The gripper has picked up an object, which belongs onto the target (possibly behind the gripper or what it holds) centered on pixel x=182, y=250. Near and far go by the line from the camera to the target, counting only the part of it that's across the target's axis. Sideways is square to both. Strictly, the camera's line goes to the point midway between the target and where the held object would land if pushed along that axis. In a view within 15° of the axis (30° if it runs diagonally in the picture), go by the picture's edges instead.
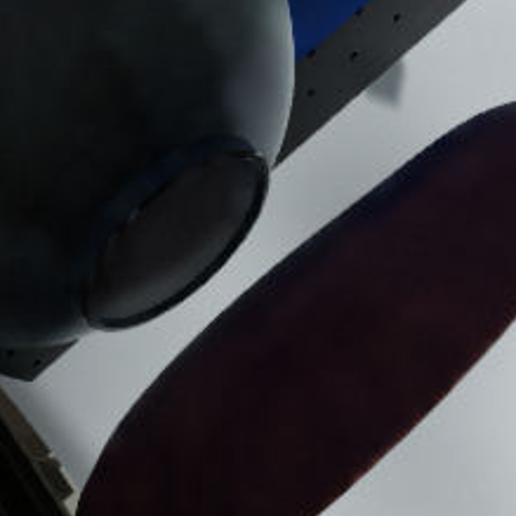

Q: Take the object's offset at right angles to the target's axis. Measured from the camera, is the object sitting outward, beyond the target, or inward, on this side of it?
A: Outward
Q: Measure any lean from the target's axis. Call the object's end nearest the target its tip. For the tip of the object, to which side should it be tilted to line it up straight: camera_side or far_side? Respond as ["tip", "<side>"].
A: ["tip", "far_side"]
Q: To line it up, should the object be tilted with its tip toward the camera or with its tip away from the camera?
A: Tilt it 9° with its tip away from the camera.
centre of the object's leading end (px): [261, 313]
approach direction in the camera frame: [-0.62, -0.69, 0.36]
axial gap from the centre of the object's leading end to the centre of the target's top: 0.023 m
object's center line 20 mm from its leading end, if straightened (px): [323, 378]
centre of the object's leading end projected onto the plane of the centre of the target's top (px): [197, 246]
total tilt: 9 degrees
